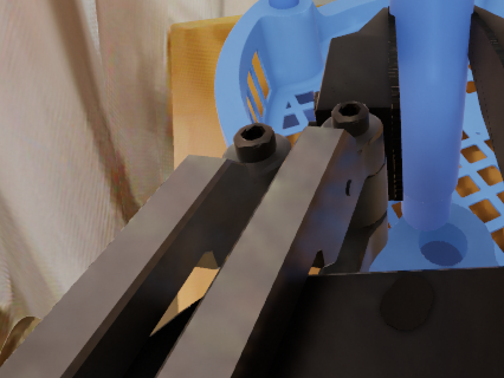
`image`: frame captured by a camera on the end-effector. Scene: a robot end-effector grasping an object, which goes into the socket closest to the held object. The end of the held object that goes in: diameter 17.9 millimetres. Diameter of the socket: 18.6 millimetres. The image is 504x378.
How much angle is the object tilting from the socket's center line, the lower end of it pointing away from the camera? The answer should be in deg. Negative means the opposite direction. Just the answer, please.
5.8
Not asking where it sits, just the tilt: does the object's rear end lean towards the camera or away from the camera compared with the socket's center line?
Towards
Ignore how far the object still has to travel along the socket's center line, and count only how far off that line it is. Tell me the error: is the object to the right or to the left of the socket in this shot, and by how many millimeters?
To the left, 7.8 millimeters
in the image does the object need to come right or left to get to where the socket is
right
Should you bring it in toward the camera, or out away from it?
In toward the camera
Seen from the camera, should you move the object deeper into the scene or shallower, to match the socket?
Shallower
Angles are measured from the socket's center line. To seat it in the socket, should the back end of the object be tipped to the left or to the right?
right
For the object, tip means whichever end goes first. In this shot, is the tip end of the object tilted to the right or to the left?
It's tilted to the right.
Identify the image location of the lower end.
(426, 209)
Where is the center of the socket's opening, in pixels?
(442, 242)
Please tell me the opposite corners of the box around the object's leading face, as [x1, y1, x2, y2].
[401, 189, 450, 232]
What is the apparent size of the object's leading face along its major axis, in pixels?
49
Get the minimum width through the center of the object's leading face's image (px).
43
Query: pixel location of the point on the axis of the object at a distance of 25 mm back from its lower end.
(427, 167)
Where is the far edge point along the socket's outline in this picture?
(445, 222)
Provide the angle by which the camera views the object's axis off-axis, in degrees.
33.0
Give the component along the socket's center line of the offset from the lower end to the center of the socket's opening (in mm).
14.7
